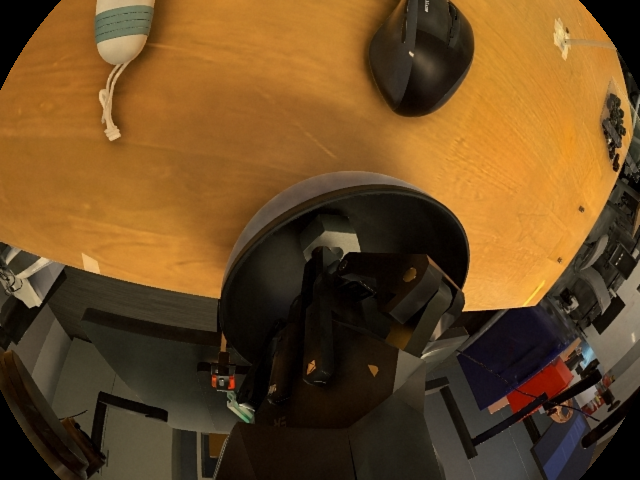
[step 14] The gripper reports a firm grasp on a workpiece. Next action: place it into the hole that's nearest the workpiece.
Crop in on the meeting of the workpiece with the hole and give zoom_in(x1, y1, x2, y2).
zoom_in(280, 200, 380, 300)
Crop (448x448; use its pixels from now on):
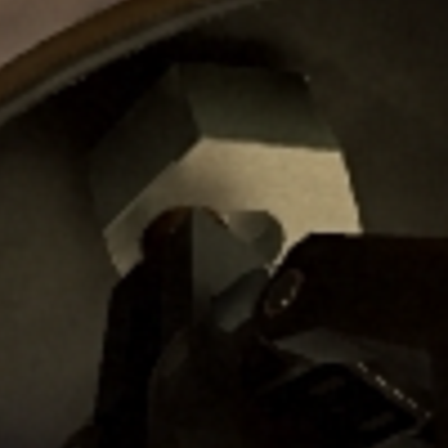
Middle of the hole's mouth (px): x=240, y=245
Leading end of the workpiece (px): x=184, y=239
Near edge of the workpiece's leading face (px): x=172, y=205
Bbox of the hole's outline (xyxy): [195, 209, 284, 280]
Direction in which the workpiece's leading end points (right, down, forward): [-0.18, -0.59, 0.79]
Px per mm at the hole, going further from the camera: 4.3
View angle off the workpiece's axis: 41 degrees
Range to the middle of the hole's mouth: 18.9 cm
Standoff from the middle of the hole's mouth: 1.9 mm
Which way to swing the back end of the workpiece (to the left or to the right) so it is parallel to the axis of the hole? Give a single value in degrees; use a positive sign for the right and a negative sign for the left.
0
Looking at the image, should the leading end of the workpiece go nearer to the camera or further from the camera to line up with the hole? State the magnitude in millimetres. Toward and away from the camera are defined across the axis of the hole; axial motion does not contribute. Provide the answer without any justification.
Further, 6.9 mm
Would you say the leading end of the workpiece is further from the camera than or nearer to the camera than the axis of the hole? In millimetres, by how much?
Nearer, 6.9 mm
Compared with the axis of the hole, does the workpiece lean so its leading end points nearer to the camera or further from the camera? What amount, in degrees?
0 degrees
